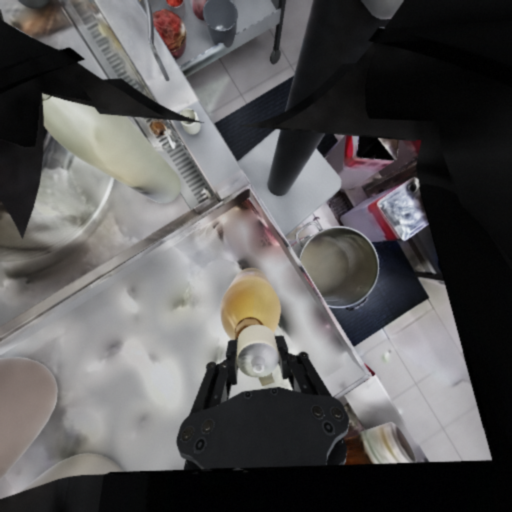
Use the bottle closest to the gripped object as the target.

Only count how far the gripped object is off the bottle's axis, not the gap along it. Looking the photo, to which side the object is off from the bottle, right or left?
Right
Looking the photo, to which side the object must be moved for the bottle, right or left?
Left
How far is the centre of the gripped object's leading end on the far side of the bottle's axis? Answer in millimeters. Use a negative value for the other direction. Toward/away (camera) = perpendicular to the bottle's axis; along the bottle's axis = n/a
-0.2
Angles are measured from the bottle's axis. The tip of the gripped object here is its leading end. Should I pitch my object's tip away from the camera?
Yes.
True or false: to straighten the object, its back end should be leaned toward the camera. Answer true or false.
true
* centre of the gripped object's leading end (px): [256, 340]
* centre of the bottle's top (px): [249, 338]
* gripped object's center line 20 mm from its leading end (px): [257, 357]
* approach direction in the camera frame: [-0.04, -0.01, 1.00]
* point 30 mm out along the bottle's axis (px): [249, 357]
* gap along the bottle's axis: 4.5 mm
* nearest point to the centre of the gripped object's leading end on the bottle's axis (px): [249, 341]
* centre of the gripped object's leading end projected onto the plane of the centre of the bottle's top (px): [256, 338]
